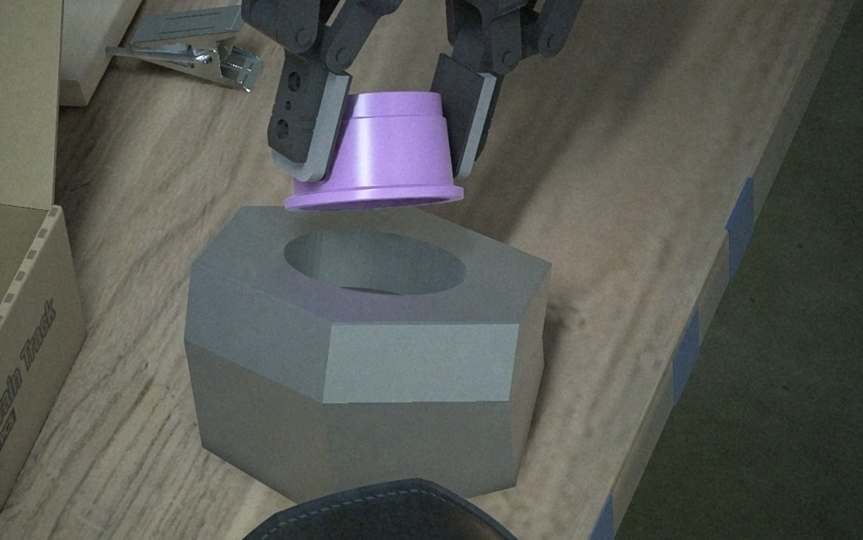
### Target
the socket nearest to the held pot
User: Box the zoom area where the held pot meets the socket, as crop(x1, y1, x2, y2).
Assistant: crop(150, 0, 500, 350)
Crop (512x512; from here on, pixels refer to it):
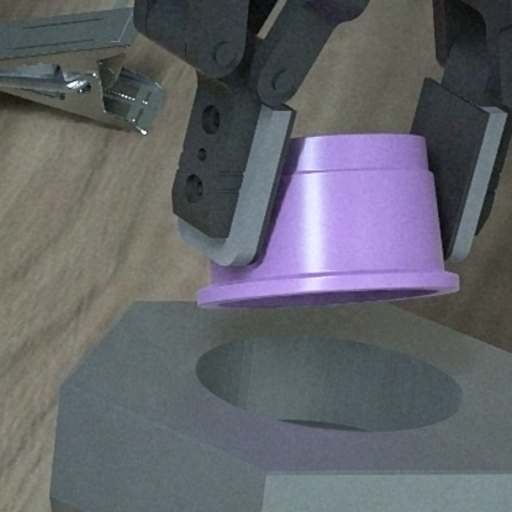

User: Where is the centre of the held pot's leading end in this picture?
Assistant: [328, 298]

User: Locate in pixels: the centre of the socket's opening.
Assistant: [329, 382]

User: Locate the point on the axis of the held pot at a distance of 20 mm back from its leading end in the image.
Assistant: [322, 208]

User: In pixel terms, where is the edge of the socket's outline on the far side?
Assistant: [335, 338]

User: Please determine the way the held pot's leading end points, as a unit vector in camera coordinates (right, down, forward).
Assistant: [0.06, 1.00, -0.03]

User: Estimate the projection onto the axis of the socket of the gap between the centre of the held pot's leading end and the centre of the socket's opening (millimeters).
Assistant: 19

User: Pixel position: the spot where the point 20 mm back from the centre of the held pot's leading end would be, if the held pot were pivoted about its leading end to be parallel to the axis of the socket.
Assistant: [339, 213]

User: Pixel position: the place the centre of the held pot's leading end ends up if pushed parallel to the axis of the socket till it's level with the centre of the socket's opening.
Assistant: [319, 377]

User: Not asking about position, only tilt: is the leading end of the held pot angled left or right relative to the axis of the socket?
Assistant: right

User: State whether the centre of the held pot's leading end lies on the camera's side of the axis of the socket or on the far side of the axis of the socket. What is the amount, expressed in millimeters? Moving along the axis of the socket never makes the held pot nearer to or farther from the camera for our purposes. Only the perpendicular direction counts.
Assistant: 2 mm to the far side

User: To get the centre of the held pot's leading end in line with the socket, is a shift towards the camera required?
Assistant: yes

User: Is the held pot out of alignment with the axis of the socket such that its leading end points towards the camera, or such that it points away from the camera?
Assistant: towards

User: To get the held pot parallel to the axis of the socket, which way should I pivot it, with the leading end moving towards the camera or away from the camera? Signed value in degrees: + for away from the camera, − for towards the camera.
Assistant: 21.9
